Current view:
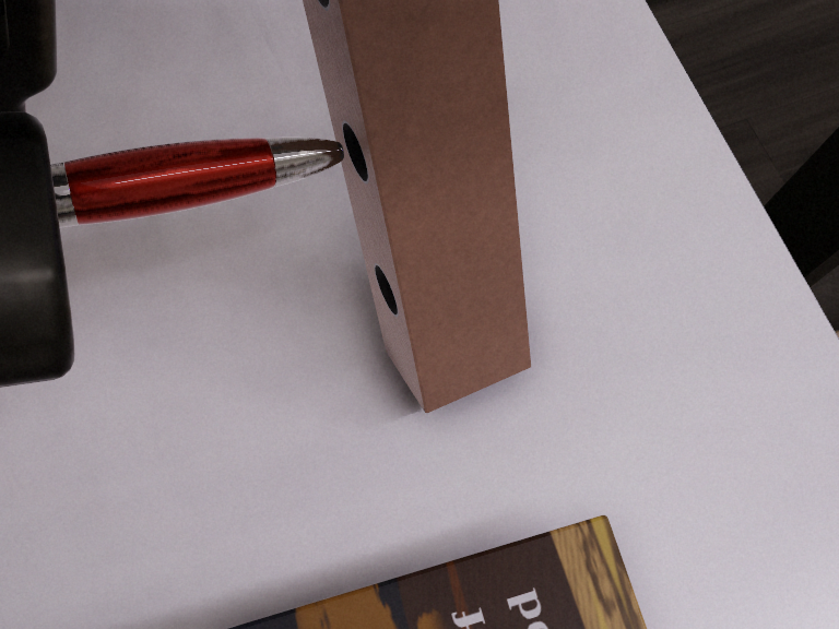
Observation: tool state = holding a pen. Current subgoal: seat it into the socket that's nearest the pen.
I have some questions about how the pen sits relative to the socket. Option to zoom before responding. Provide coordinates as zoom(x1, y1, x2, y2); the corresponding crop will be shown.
zoom(130, 10, 410, 290)
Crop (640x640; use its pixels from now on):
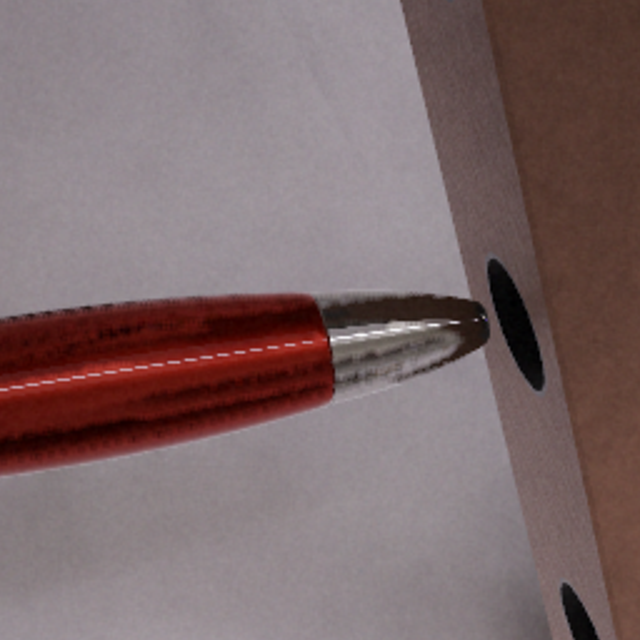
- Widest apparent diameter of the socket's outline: 141 px
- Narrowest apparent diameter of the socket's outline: 30 px
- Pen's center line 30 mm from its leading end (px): (149,377)
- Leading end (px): (484,322)
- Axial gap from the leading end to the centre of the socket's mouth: 3.1 mm
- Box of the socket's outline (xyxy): [487, 258, 544, 390]
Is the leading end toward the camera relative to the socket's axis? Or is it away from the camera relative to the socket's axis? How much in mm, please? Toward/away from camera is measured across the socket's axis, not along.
Toward, 2.3 mm
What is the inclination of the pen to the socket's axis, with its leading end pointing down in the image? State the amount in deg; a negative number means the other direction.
10.3
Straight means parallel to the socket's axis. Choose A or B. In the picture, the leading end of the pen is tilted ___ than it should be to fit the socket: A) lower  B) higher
A
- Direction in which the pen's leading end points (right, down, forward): [0.93, -0.21, 0.31]
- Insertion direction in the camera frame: [0.90, -0.38, 0.22]
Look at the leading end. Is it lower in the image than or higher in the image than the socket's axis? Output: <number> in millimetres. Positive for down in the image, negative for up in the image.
-1.2
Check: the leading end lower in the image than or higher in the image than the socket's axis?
Higher
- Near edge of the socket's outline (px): (530,320)
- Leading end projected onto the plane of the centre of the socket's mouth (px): (516,310)
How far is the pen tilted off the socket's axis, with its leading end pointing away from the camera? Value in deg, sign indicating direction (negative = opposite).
3.8
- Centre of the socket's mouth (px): (515,325)
